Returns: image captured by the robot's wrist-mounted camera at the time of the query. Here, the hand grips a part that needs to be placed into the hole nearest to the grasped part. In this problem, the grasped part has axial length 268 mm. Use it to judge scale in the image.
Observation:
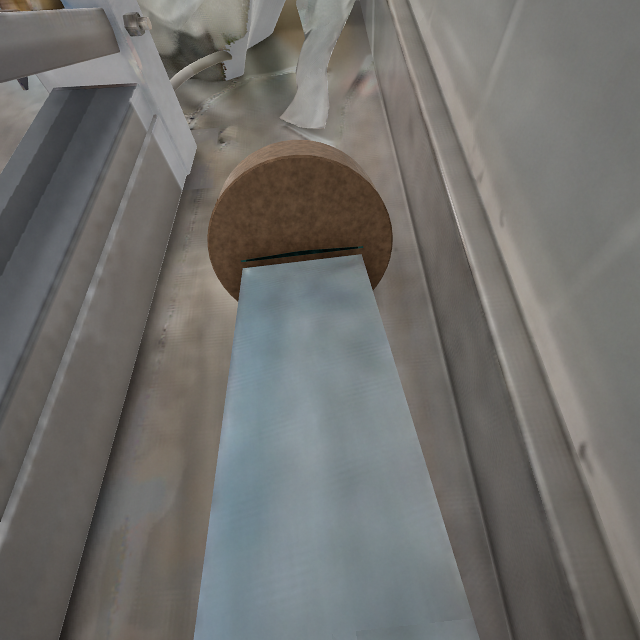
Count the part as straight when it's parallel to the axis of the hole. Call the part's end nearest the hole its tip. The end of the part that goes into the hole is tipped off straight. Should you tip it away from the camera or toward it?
away
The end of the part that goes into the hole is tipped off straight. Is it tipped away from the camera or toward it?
toward
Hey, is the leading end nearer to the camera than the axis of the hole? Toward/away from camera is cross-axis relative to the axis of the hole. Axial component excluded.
yes
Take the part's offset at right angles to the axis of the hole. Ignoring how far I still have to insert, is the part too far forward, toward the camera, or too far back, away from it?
It's too far forward.
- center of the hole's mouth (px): (301, 252)
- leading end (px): (302, 261)
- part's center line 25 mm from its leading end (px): (305, 300)
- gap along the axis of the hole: 11.2 mm
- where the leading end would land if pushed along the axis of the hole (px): (301, 249)
